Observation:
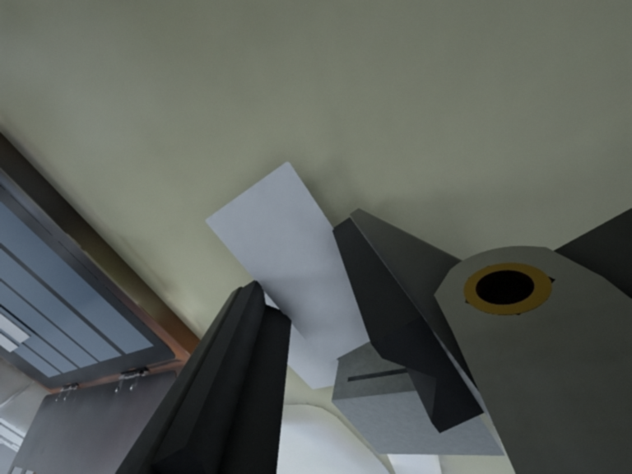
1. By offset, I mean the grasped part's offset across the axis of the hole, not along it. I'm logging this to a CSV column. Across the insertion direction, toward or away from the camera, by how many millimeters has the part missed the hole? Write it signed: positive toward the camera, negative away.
-2.5

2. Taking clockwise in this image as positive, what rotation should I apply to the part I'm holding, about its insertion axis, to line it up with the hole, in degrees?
+18.8°

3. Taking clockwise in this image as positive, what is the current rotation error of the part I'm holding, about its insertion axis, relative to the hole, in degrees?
-18.8°
